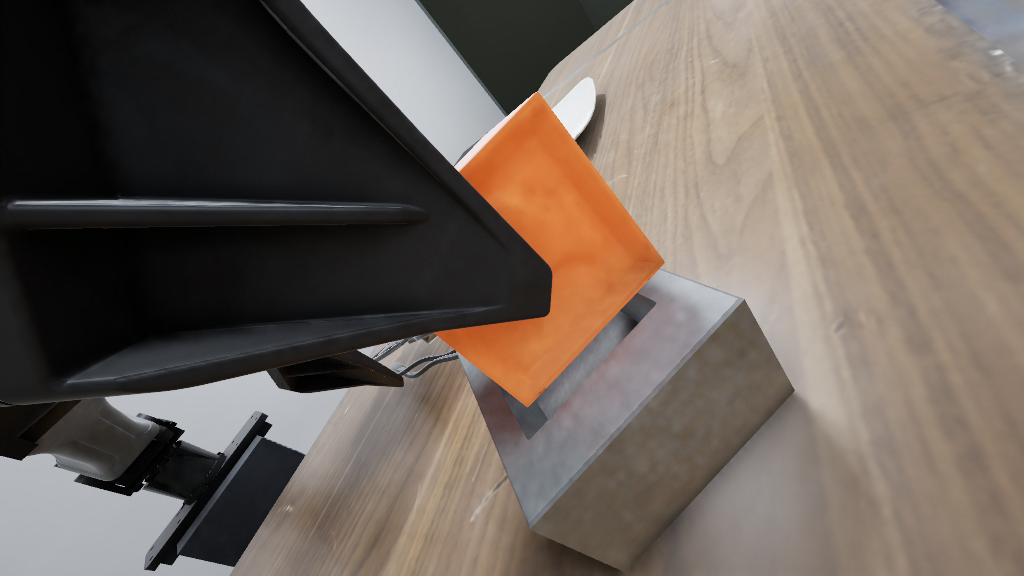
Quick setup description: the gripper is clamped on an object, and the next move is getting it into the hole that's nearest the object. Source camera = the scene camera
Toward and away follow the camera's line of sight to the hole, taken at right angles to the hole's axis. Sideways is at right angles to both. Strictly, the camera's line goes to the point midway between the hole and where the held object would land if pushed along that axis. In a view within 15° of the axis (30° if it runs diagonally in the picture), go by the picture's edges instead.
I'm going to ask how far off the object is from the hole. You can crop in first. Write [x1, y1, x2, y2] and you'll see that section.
[430, 110, 820, 500]
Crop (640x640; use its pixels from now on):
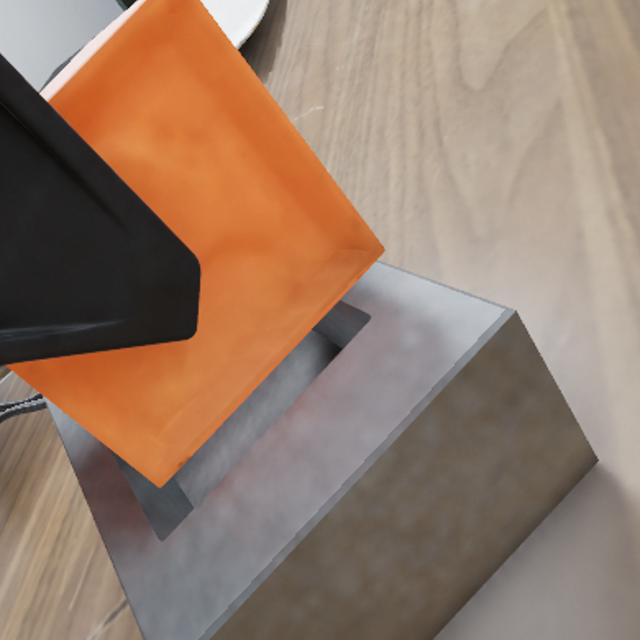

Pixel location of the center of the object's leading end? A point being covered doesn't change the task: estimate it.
(208, 321)

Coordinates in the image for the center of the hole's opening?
(198, 363)

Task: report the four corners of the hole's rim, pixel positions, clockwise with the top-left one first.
(223, 242), (373, 316), (161, 543), (80, 394)

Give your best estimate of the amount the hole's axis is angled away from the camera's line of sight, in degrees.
53°

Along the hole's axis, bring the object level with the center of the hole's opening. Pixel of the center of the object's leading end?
(232, 345)

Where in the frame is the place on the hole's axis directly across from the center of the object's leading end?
(174, 341)

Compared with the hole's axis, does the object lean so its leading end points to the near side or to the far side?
Near side

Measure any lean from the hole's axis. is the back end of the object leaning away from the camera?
yes

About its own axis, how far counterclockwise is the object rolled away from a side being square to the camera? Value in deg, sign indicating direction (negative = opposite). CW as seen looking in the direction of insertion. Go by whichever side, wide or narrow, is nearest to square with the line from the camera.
5

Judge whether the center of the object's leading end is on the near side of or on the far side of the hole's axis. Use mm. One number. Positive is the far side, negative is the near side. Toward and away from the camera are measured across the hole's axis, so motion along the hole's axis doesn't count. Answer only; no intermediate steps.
-3.9

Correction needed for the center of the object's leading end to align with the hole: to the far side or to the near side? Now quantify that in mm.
Far side, 3.9 mm
